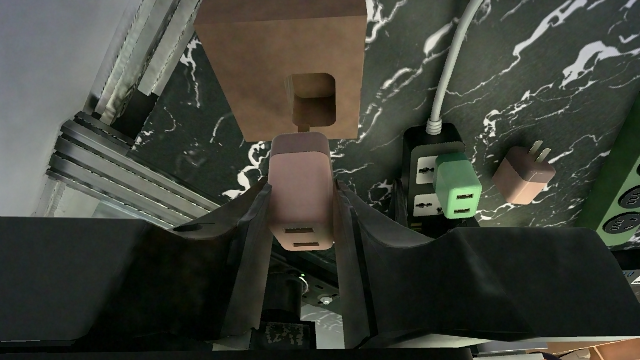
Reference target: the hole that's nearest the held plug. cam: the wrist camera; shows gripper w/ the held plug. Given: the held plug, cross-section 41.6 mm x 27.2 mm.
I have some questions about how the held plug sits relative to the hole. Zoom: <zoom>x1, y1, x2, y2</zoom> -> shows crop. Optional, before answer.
<zoom>170, 10, 420, 260</zoom>
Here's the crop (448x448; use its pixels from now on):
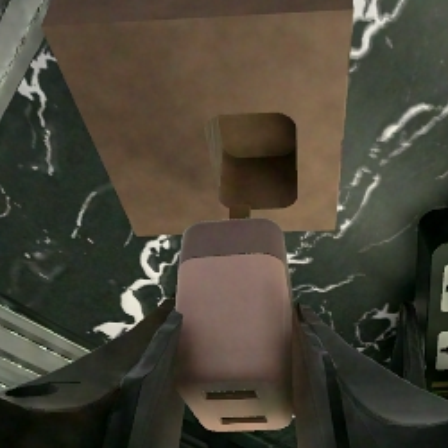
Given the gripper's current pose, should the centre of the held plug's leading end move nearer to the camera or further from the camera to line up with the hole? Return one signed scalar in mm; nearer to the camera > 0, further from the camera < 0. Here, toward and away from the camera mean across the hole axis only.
-0.1
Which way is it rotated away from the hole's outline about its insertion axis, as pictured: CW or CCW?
CCW
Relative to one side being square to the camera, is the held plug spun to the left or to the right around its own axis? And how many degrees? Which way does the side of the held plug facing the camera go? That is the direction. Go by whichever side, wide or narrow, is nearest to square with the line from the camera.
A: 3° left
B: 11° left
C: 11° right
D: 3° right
B
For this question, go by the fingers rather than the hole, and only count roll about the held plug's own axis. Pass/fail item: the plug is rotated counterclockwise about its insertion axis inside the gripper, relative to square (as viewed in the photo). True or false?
True
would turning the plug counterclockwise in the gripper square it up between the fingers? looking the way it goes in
no
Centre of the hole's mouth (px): (254, 166)
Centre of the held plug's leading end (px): (243, 218)
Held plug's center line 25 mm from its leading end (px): (241, 286)
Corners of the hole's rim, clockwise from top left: (201, 115), (296, 111), (297, 208), (221, 210)
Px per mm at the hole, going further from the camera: 2.2
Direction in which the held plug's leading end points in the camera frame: [0.00, -0.86, 0.52]
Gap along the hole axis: 22.5 mm
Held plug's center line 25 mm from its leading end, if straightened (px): (240, 287)
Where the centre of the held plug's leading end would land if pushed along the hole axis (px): (245, 165)
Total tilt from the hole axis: 1°
